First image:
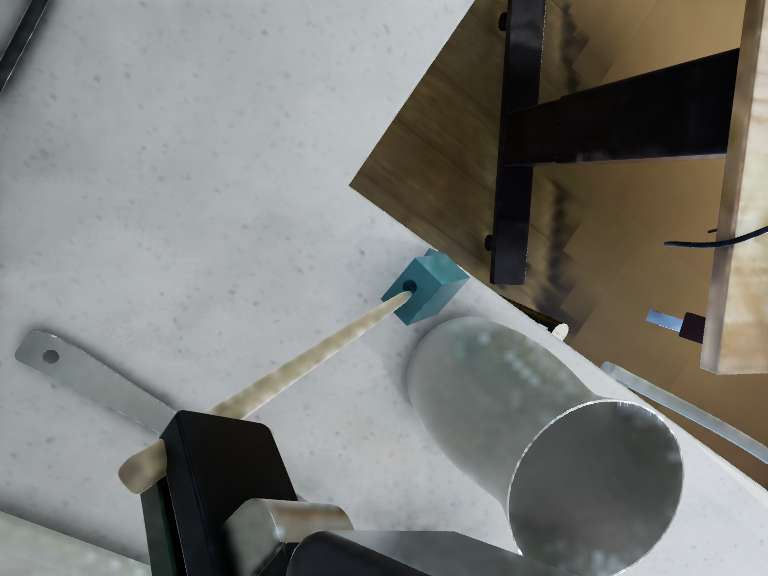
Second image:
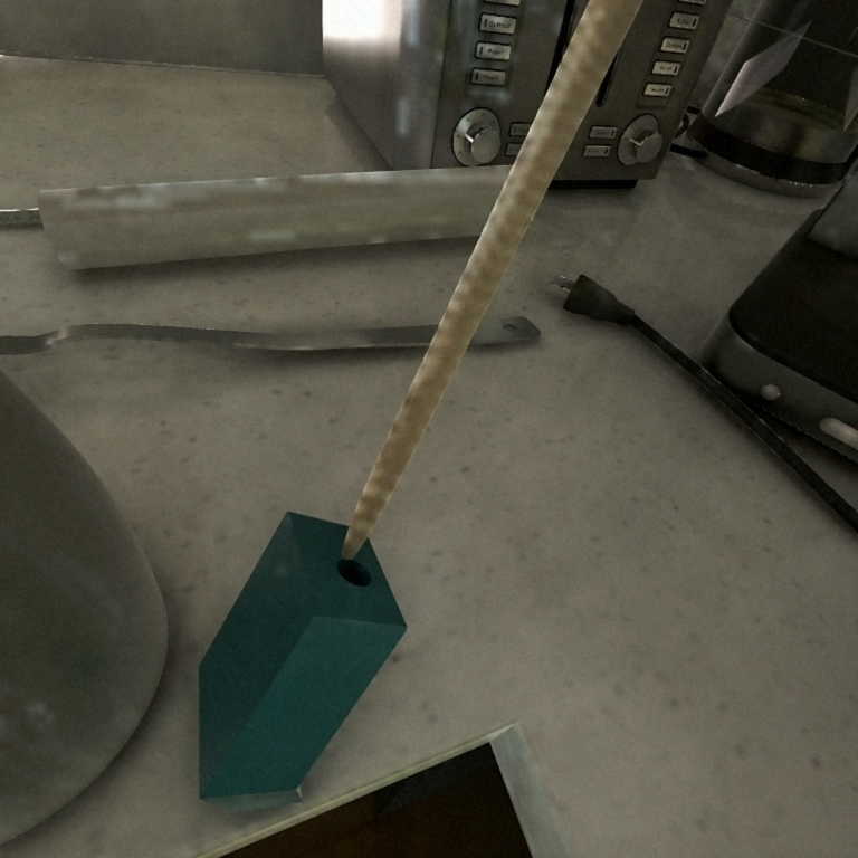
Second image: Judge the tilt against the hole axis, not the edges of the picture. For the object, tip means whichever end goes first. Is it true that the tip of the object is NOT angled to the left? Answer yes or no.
yes

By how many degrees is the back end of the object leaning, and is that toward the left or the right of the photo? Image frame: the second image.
5°, toward the left.

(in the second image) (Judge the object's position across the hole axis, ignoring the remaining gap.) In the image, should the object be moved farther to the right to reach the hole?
Yes

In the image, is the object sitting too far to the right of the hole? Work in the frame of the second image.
No

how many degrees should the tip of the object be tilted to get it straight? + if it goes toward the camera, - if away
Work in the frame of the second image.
+9°

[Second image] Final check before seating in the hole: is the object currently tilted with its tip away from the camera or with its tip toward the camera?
It is tilted with its tip 9° away from the camera.
